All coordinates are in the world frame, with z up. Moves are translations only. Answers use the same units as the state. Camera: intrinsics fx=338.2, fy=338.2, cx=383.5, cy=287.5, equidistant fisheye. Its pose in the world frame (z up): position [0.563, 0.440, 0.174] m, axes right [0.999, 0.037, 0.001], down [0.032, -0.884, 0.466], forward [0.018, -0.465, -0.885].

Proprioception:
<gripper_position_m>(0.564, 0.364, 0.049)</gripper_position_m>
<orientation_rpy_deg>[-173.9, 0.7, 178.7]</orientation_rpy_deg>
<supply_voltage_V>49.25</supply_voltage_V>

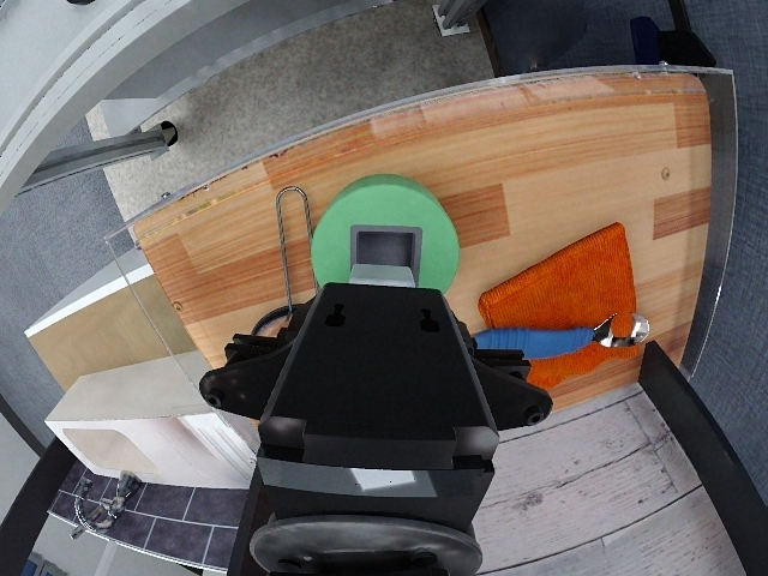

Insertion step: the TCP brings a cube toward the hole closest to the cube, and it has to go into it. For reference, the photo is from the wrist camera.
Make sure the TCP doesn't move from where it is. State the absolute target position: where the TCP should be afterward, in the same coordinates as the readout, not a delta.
(0.564, 0.364, 0.049)
